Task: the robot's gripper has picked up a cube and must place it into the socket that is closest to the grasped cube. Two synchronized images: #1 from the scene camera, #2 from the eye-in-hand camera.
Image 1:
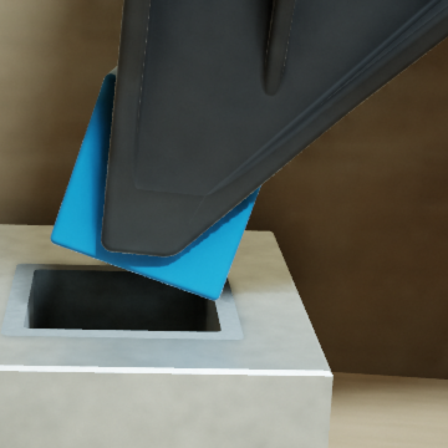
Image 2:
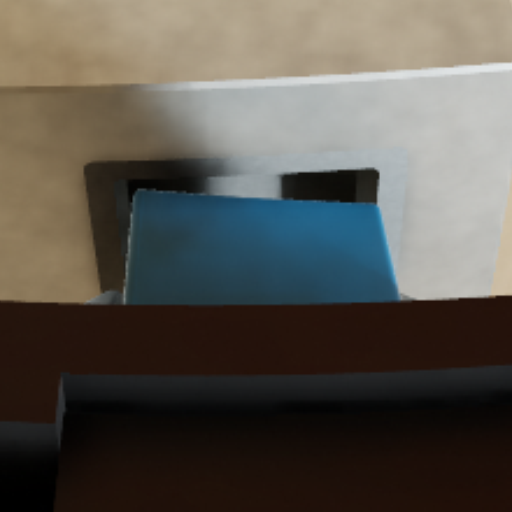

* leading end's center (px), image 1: (141,252)
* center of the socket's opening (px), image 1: (122,298)
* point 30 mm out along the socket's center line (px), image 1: (127,130)
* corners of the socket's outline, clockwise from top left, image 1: (34,269), (208,273), (221,332), (22,328)
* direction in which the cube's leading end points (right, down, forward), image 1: [-0.34, 0.92, 0.21]
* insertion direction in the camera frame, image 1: [-0.05, 0.96, 0.26]
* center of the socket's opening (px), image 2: (248,256)
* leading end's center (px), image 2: (246,292)
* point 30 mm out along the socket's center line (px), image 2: (262,449)
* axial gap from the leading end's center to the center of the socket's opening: 8 mm
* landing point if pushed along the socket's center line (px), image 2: (243,242)
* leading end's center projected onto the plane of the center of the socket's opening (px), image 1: (139,298)

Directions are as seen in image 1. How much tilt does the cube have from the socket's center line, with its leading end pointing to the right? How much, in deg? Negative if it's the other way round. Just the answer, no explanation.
-17

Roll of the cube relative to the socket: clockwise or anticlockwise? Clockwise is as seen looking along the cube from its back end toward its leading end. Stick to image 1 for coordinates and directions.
clockwise

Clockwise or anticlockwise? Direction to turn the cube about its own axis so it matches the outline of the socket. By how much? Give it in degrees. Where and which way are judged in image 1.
anticlockwise, 7°

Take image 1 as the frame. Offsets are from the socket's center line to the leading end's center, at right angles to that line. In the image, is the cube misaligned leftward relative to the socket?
No

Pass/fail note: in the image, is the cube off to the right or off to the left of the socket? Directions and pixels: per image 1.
Off to the right

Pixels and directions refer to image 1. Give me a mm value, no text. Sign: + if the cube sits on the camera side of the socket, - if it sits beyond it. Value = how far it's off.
-1
